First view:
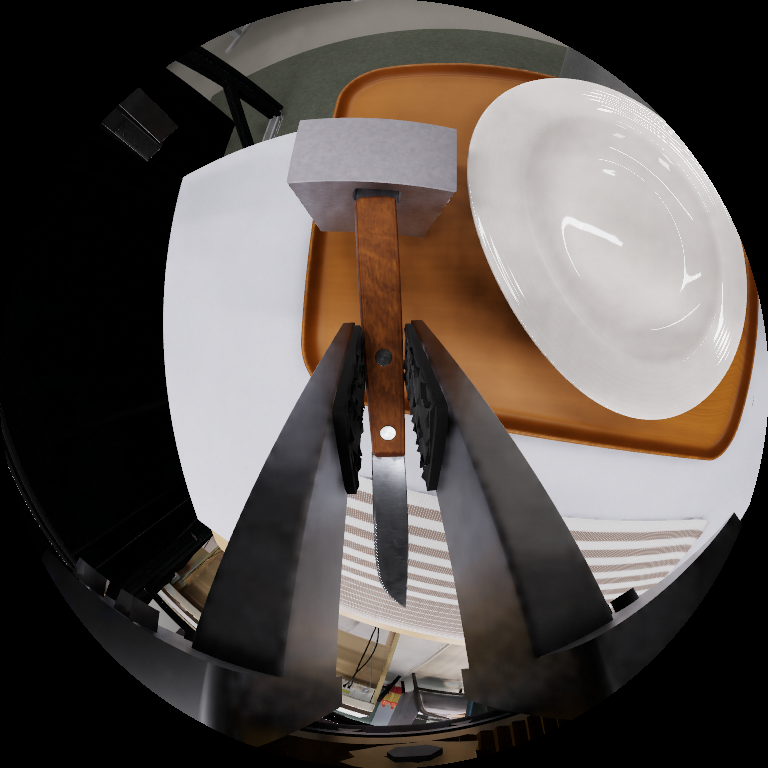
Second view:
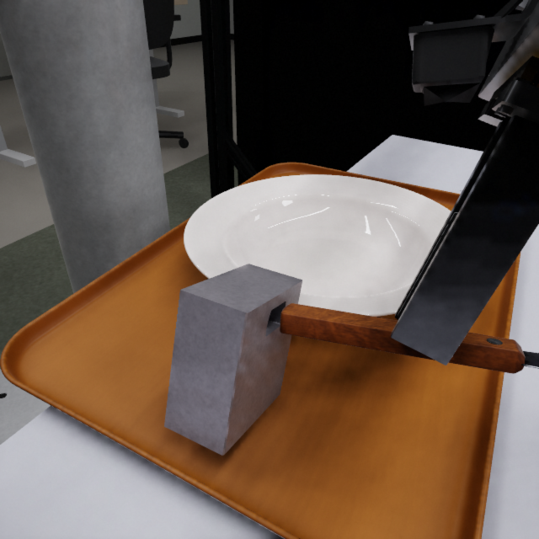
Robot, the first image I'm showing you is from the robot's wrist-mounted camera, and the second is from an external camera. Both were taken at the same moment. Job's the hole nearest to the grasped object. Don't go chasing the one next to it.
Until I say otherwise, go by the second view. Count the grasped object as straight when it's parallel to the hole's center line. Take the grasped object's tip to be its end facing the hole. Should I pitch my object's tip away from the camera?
Yes.

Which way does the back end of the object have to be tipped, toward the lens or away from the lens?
Toward the lens

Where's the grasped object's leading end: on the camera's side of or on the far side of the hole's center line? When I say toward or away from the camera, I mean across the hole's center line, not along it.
camera's side

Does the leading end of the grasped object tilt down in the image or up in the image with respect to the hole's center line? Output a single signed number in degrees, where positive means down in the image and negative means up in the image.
+9
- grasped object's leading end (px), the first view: [374, 201]
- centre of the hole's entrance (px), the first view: [376, 195]
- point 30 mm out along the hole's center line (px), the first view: [369, 266]
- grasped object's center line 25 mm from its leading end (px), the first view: [377, 259]
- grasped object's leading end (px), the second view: [282, 317]
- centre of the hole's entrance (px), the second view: [275, 318]
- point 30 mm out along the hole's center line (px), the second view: [337, 339]
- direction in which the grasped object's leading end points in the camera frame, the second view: [-0.95, -0.13, 0.29]
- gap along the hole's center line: 3.3 mm
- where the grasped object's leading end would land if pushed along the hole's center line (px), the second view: [276, 315]
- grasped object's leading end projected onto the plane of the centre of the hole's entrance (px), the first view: [375, 193]
